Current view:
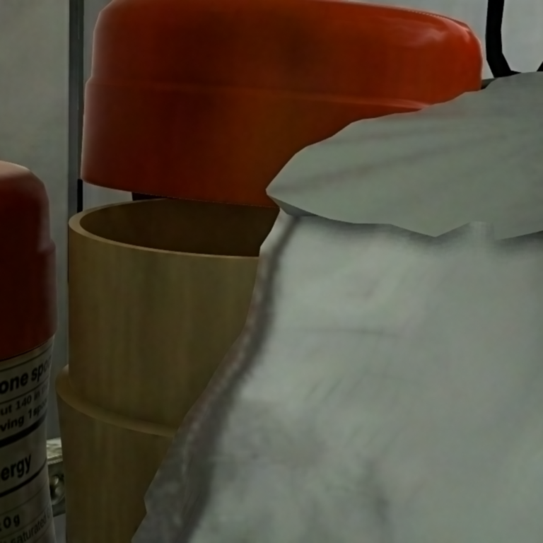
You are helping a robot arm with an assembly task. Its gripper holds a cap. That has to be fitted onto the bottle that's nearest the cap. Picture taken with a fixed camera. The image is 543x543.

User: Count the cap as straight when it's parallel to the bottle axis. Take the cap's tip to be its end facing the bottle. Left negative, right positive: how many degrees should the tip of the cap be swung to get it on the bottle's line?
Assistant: 2°
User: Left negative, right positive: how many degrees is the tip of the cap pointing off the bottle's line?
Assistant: -2°
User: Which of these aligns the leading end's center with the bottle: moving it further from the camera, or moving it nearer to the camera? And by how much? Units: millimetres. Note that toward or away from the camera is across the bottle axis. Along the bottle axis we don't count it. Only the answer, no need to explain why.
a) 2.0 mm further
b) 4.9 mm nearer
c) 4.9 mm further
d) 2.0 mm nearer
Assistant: b
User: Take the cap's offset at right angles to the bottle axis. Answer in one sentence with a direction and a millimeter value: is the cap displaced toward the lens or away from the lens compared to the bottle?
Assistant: It is displaced 4.9 mm away from the lens.
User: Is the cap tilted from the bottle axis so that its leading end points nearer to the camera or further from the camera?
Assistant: nearer
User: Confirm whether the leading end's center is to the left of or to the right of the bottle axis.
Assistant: right
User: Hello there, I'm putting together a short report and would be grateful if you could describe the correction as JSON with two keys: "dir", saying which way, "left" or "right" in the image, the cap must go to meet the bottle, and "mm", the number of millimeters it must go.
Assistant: {"dir": "left", "mm": 4.2}
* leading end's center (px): (278, 193)
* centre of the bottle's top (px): (255, 223)
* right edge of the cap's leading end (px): (475, 207)
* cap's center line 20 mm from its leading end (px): (286, 87)
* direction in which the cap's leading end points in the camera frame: [-0.07, 0.99, 0.13]
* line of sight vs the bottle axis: 80 degrees
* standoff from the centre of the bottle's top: 5.2 mm
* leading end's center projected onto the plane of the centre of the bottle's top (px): (277, 219)
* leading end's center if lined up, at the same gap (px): (256, 196)
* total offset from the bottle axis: 6.4 mm
